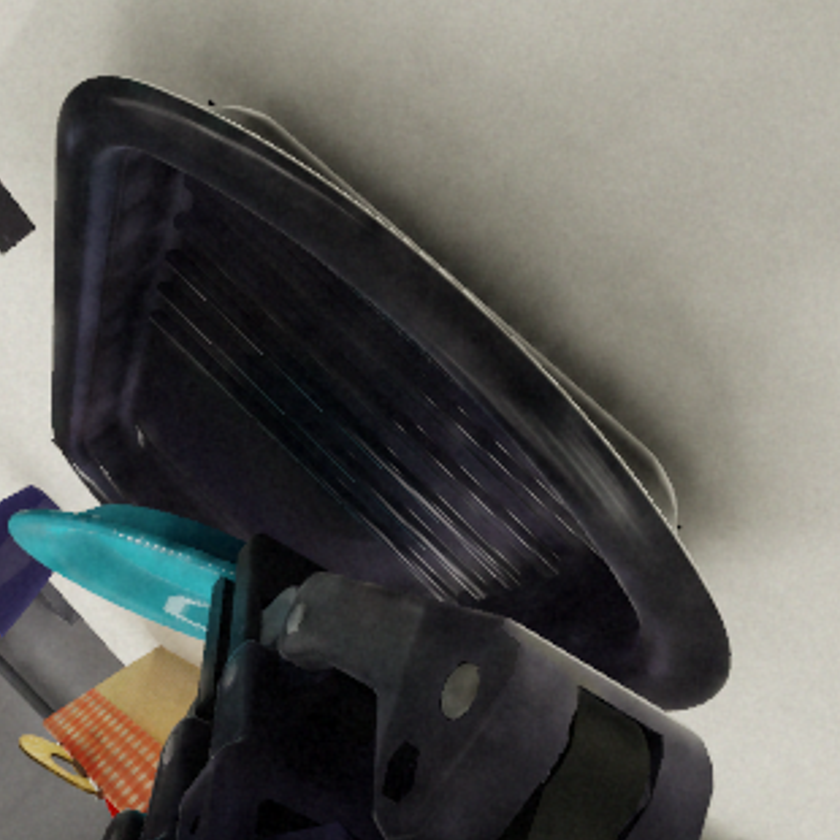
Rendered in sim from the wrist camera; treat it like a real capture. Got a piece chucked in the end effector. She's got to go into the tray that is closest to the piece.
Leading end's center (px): (204, 560)
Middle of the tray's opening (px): (240, 517)
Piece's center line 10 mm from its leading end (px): (189, 597)
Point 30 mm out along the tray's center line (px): (161, 601)
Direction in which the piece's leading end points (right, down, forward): [0.32, -0.79, 0.52]
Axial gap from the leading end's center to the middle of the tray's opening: 14.7 mm
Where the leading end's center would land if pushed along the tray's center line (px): (241, 520)
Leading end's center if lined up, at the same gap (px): (203, 556)
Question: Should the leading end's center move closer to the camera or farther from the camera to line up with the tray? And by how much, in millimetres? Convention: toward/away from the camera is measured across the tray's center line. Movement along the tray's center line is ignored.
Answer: Hard to tell from this view: probably between 6.0 mm closer and 5.0 mm farther. A closer look or another angle would help.
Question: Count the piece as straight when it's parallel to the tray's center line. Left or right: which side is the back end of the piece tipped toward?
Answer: Right
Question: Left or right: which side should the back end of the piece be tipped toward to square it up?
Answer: Left
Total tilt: 22°
